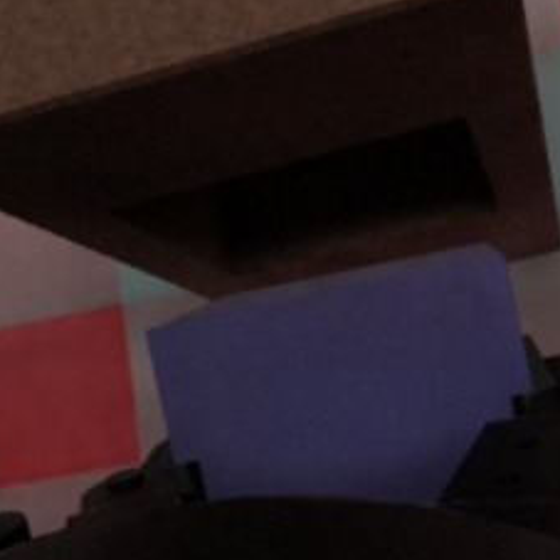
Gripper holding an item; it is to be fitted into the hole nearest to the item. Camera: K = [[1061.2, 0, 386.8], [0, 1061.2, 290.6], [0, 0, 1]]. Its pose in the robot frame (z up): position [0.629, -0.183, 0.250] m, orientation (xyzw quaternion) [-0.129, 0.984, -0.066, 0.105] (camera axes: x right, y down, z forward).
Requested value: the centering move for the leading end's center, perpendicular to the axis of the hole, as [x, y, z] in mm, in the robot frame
[0.3, 0.2, -4.1]

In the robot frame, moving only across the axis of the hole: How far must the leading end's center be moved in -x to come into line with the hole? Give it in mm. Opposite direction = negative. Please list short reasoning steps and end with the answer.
Move right ≈ 0.4 mm, along [-0.87, -0.46, -0.19]
Move away from the camera ≈ 4.1 mm, along [0.17, 0.09, -0.98]
x: 0.4 × -0.87 + 4.1 × 0.17 = 0.3 mm
So: -0.3

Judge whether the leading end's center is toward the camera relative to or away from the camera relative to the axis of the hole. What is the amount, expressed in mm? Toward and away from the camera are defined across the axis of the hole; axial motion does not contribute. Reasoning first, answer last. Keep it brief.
Leading end at x=339, y=277, hole at x=328, y=211
Gap along the axis ≈ 12.4 mm
Pushed straight in, it lands at x=325, y=204
Its miss has a component of 7.0 px toward the camera
Scale that way ≈ 1.71 px/mm
Offset = 7.0 / 1.71 = 4.1 mm
So: toward, 4.1 mm

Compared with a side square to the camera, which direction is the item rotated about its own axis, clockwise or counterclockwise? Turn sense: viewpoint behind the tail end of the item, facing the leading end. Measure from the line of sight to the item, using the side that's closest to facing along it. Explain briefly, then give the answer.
Across its leading end, its midline runs from x=188, y=309 to x=494, y=244
Square to the camera, that would run from x=185, y=310 to x=492, y=244
So it's rolled about 6° counterclockwise
So: counterclockwise

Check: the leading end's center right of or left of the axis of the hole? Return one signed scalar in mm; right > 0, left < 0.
-0.4

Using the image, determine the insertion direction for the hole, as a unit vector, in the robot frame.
[0.47, -0.88, 0.00]

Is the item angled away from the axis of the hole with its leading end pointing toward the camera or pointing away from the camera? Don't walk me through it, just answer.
toward

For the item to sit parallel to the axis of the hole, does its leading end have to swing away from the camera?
yes

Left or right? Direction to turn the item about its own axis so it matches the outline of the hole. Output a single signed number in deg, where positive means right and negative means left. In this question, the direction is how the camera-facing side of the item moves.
-5

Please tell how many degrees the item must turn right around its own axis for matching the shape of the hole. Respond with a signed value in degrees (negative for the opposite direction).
-5
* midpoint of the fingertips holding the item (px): x=376, y=432
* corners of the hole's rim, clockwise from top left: x=104, y=211, x=464, y=115, x=501, y=210, x=234, y=277
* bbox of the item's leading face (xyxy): [142, 240, 504, 326]
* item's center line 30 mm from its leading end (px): x=379, y=458
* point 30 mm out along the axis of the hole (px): x=364, y=387
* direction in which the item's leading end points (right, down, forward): [-0.21, -0.98, -0.06]
